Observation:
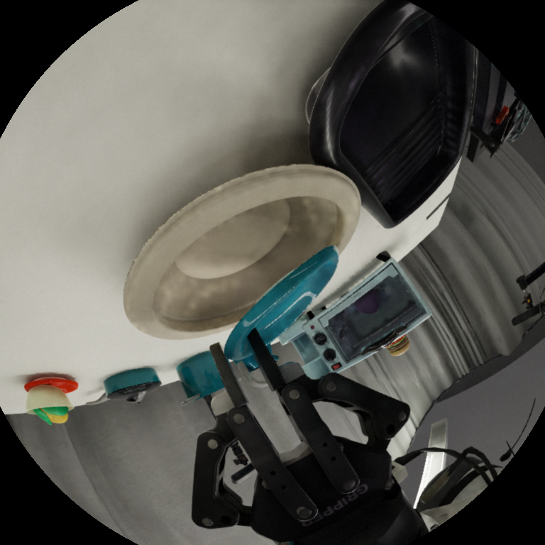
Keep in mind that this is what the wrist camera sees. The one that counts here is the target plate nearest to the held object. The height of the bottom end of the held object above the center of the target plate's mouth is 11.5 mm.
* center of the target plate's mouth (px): [262, 281]
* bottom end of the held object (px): [278, 299]
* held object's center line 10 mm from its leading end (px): [288, 309]
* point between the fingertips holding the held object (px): [234, 341]
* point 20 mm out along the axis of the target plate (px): [278, 308]
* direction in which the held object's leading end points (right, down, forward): [-0.67, -0.64, 0.37]
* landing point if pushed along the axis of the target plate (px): [269, 285]
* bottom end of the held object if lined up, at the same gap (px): [271, 297]
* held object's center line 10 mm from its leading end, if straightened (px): [285, 312]

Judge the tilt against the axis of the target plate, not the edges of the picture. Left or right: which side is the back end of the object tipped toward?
Right

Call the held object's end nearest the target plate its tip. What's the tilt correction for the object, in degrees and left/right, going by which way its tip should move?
13° right

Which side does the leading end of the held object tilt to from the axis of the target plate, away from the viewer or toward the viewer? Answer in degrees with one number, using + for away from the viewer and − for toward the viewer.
1

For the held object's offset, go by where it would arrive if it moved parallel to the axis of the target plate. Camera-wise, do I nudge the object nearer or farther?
nearer
